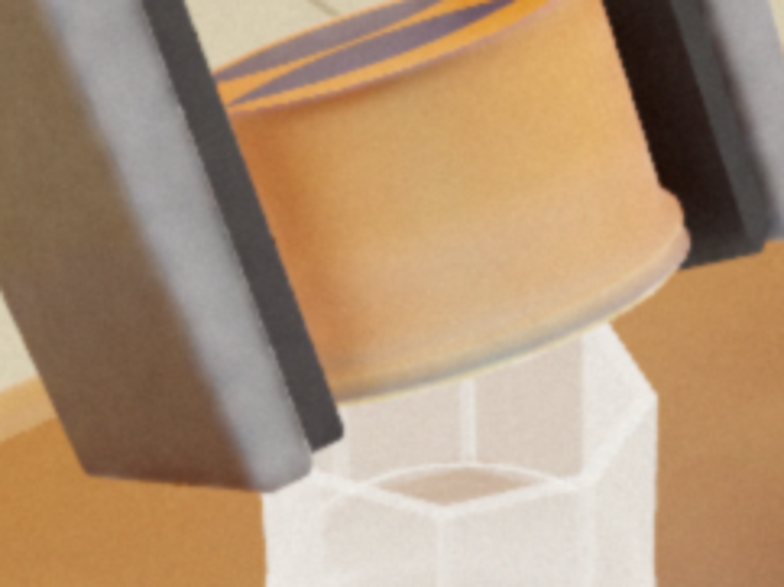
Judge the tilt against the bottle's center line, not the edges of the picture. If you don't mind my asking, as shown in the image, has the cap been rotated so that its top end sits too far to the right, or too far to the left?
Its top end sits 15° too far to the left.
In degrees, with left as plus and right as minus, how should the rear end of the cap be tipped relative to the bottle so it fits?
-15°
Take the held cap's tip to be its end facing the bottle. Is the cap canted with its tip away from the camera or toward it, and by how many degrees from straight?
Tip toward the camera, 20°
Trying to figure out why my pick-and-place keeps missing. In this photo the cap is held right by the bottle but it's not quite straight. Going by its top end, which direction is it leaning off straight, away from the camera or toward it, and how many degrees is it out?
Away from the camera, 20°
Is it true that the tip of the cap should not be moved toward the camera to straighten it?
Yes
